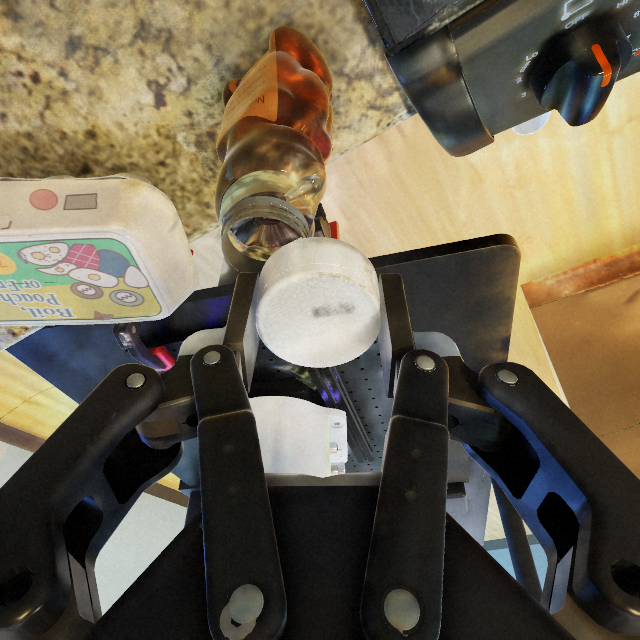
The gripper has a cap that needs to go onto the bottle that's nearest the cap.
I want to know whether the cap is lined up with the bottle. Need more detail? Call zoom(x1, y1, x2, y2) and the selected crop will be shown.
zoom(190, 90, 480, 380)
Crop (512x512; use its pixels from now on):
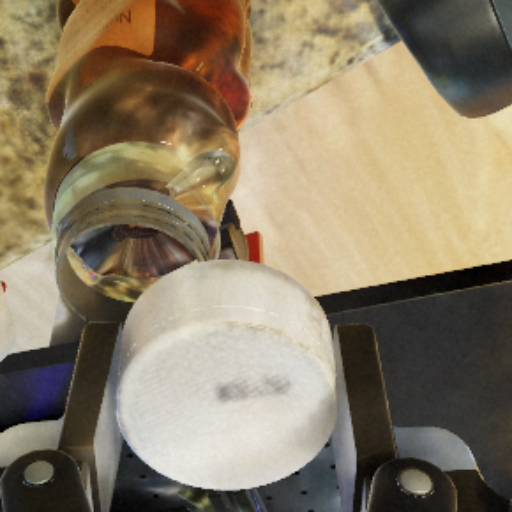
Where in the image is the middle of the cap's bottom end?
(226, 351)
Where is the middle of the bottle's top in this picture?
(131, 282)
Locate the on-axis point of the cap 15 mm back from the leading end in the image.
(227, 400)
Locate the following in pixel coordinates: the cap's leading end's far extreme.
(218, 429)
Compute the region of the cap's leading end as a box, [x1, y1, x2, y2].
[121, 258, 330, 429]
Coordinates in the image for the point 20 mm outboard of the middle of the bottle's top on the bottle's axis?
(124, 348)
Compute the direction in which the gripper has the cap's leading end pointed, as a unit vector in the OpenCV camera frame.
[-0.01, -0.64, 0.77]
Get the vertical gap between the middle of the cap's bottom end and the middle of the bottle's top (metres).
0.0247 m
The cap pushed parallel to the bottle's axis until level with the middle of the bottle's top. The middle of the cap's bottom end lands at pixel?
(225, 267)
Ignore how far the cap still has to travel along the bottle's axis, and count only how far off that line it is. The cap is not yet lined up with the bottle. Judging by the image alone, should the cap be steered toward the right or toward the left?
Toward the left
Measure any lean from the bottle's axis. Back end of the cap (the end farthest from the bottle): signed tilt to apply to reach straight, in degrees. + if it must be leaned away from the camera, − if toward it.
10°
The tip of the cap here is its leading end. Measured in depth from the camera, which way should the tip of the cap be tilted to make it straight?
Toward the camera
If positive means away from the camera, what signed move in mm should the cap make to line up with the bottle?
+5.9 mm
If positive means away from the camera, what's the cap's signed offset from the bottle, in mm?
-5.9 mm
